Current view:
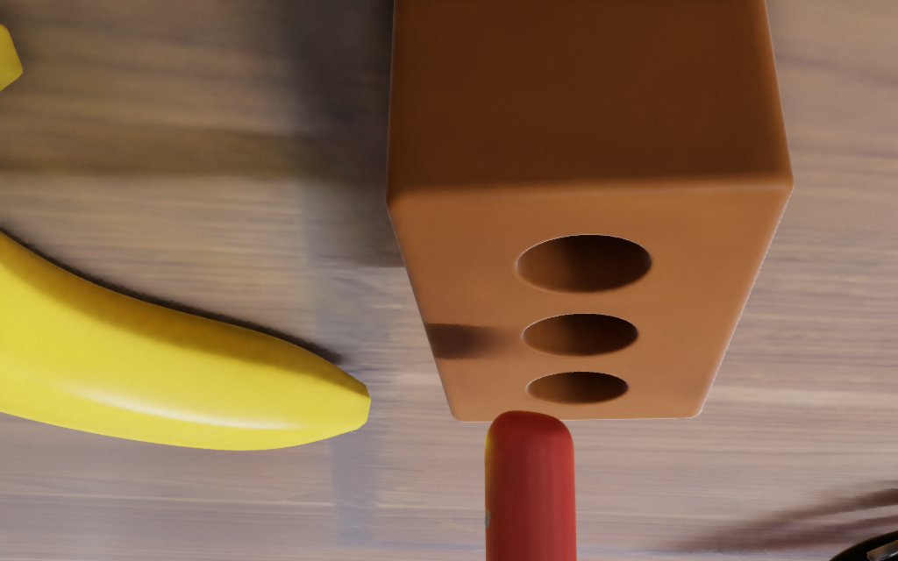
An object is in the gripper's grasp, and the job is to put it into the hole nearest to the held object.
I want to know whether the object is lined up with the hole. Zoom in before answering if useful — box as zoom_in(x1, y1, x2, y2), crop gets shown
zoom_in(270, 180, 630, 540)
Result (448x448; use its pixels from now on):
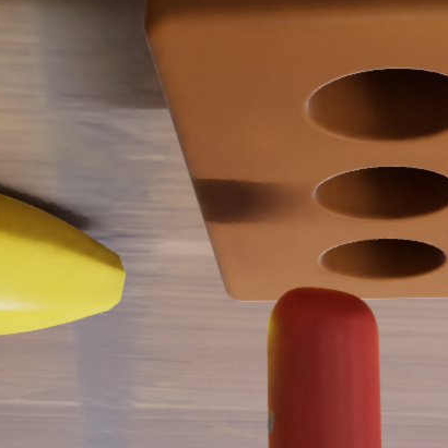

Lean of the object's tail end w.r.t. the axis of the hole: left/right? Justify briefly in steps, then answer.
Leading end at [322, 293]
10 mm back along its center line: [317, 363]
If it were straight, that would be at [323, 364]
The difference has a component of 6.3 px left
At about 7.49 px/mm, that's 6.3 / 7.49 = 0.8 mm
Its tail end leans asin(0.8 / 10) = 5° that way, so its leading end points right
=> Left

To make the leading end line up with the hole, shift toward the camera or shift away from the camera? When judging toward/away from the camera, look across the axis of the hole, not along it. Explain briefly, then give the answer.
Leading end at [322, 293], hole at [385, 195]
Gap along the axis ≈ 13.8 mm
Pushed straight in, it lands at [319, 200]
Its miss has a component of 3.1 px away from the camera
Scale that way ≈ 2.71 px/mm
Offset = 3.1 / 2.71 = 1.1 mm
=> Toward

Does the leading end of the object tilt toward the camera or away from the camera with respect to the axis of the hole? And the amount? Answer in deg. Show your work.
If it were straight, the object would be seen about 72° from end-on
It's seen about 71° from end-on
Its tail end leans 72 - 71 = 1° toward the camera, so its leading end points away from the camera
=> Away, 1°

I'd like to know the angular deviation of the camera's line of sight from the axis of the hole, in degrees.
67°

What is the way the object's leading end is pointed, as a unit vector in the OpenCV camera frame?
[0.10, -0.89, 0.44]
